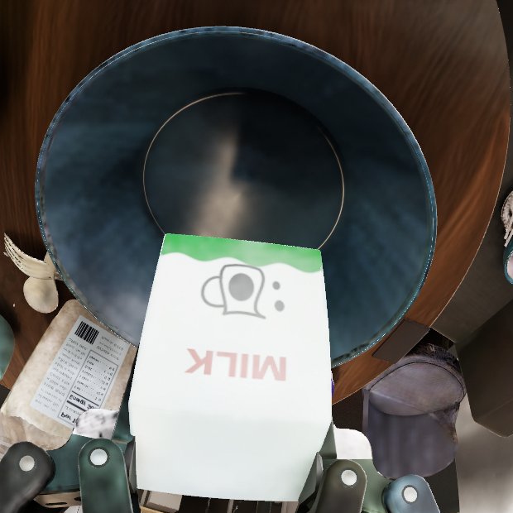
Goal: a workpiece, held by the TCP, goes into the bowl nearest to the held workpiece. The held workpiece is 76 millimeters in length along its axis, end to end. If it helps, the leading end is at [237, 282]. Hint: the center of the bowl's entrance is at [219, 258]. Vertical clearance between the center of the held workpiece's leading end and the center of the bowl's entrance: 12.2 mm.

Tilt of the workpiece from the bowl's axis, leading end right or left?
Left
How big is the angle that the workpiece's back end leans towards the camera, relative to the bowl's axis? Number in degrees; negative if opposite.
-15
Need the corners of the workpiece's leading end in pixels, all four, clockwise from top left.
[164, 231], [321, 248], [287, 318], [176, 307]
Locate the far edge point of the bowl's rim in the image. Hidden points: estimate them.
[192, 369]
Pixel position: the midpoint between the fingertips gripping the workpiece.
[230, 358]
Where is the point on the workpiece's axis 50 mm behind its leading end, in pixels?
[225, 416]
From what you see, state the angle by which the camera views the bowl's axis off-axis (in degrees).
38 degrees
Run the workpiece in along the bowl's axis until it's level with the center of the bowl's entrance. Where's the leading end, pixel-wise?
[241, 262]
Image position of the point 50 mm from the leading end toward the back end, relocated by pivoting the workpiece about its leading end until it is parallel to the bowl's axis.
[209, 398]
